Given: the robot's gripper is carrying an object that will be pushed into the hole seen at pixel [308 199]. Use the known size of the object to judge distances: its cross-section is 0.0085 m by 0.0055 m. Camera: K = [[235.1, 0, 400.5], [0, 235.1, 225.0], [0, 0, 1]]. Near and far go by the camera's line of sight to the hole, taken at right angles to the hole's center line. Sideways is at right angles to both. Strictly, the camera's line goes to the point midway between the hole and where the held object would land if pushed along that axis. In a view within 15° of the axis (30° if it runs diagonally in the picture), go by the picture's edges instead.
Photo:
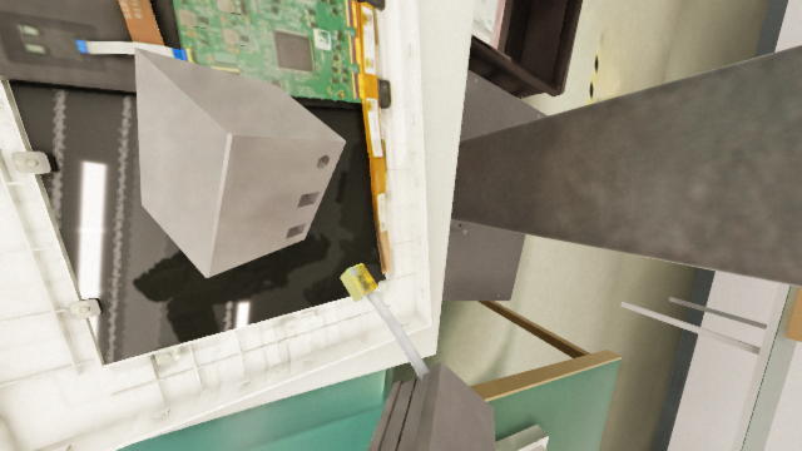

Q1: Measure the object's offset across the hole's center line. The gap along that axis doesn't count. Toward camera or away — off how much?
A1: 3.5 mm toward the camera.
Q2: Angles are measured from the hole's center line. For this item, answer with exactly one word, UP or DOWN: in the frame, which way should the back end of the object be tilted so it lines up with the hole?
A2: UP
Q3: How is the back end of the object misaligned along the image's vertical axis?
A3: Tilted down
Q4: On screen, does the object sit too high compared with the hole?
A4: No
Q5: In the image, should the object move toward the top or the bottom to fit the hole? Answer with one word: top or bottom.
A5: top
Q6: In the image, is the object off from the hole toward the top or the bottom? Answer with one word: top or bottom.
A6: bottom
